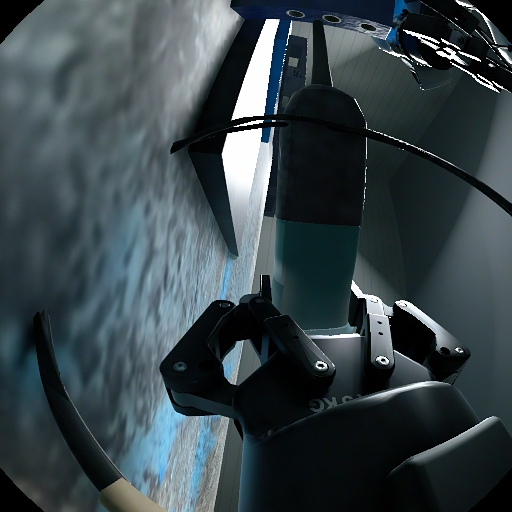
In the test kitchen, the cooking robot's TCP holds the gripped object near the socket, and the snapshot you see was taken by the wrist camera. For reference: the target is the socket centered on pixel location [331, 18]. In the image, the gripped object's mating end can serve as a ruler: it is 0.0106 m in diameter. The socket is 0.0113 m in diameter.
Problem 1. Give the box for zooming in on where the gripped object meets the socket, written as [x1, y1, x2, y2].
[280, 0, 380, 100]
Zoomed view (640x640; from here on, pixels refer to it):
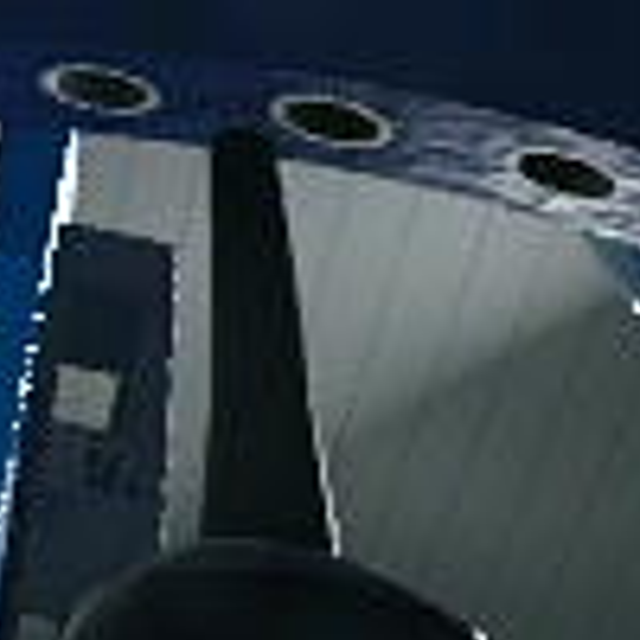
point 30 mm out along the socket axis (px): (290, 335)
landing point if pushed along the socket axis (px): (249, 109)
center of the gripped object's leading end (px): (241, 147)
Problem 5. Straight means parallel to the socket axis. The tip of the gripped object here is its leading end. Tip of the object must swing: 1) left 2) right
2
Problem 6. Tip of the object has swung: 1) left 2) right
1
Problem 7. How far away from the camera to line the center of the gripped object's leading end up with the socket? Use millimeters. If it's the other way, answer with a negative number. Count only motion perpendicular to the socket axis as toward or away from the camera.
-1.8
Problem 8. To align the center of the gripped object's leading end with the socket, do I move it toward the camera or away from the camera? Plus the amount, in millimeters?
toward, 1.8 mm
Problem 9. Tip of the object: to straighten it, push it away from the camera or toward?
Toward
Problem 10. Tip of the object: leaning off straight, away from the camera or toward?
Away
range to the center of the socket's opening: 19.4 cm
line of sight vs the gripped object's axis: 47 deg
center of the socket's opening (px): (330, 121)
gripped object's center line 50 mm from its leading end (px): (265, 484)
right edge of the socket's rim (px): (381, 134)
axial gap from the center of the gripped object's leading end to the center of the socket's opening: 5.6 mm
